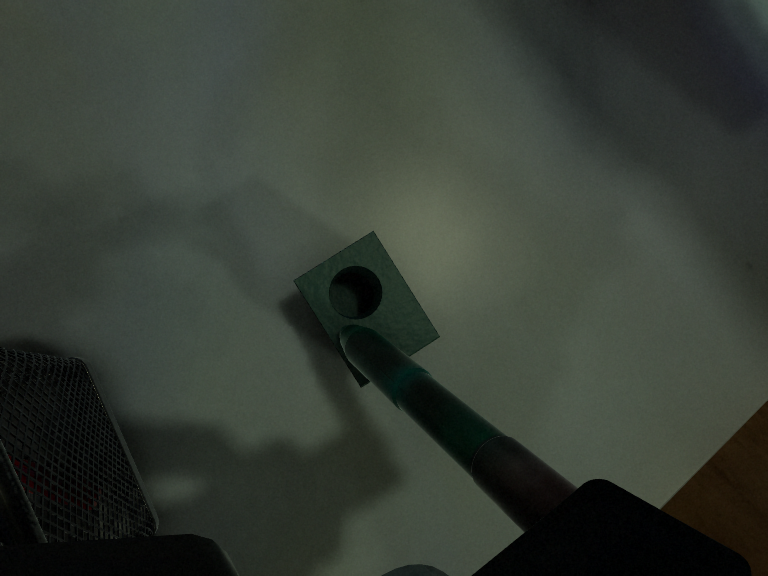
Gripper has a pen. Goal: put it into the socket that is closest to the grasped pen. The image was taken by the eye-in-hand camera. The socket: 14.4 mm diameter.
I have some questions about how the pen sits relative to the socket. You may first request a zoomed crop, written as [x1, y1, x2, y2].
[240, 220, 440, 420]
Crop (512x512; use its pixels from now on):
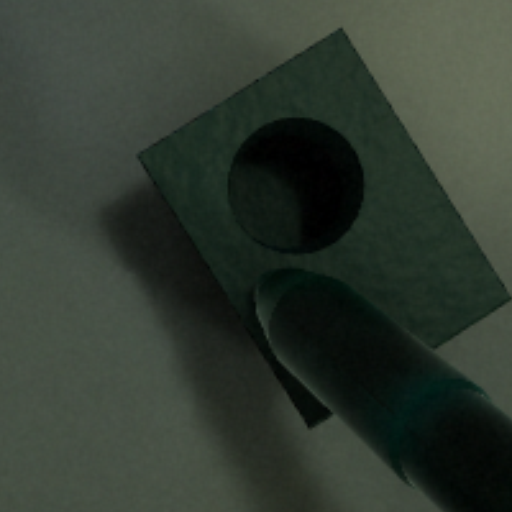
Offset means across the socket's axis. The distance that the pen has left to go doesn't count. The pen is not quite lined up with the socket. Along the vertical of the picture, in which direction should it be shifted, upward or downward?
Upward
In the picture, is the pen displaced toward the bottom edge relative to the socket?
Yes
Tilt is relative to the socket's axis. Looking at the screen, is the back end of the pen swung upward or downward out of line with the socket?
downward
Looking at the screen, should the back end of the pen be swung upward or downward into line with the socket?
upward
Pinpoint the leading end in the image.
(269, 283)
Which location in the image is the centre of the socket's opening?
(296, 185)
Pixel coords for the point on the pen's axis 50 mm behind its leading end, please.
(490, 475)
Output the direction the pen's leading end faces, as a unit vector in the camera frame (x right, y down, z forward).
[-0.40, -0.24, 0.89]
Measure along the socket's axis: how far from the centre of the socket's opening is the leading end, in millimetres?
Hard to tell when looking along the axis: roughly 0 to 7 mm. A look from the side would help.
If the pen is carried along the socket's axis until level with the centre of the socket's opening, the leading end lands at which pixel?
(268, 283)
